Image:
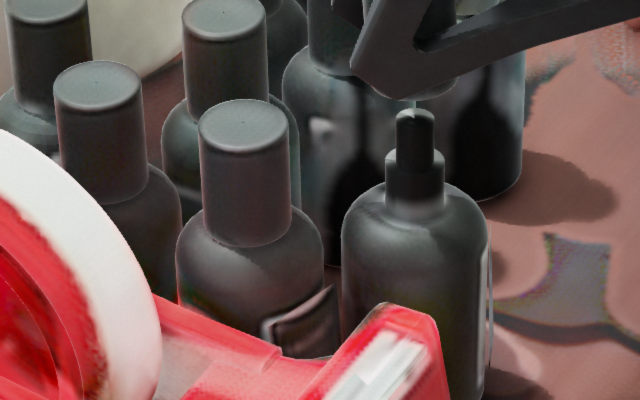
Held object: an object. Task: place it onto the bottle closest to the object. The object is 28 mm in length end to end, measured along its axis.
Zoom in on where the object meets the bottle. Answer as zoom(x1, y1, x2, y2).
zoom(330, 10, 470, 150)
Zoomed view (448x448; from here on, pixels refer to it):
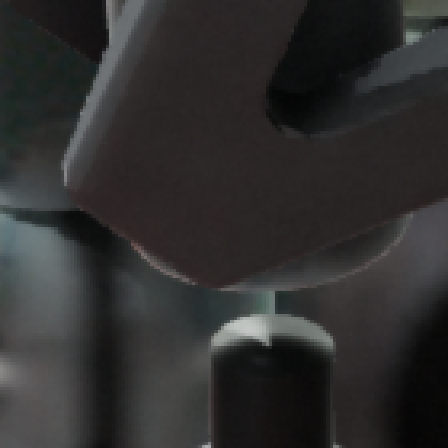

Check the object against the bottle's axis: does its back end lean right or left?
Left

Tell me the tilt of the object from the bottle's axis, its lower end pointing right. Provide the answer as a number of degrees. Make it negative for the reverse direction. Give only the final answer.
3.3
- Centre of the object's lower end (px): (269, 216)
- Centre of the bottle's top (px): (272, 348)
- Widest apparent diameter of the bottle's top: 126 px
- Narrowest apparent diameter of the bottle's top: 69 px
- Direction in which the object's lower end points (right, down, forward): [0.08, 0.81, 0.58]
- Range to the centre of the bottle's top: 53.0 cm
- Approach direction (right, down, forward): [0.02, 0.81, 0.59]
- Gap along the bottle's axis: 11.6 mm
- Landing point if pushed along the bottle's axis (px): (268, 350)
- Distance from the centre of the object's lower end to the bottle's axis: 0.4 mm
